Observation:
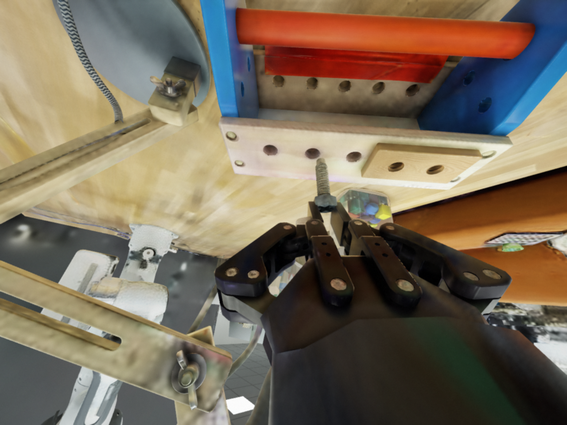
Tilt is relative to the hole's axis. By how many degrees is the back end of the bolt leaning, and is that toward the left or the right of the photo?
4°, toward the right.
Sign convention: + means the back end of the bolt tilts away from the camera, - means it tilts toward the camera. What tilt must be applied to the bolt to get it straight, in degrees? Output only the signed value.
-3
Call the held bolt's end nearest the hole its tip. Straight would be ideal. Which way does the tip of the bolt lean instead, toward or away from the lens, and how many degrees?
Toward the lens, 3°
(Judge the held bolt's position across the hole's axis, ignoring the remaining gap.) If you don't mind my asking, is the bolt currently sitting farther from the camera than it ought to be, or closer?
farther
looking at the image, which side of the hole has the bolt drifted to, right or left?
right
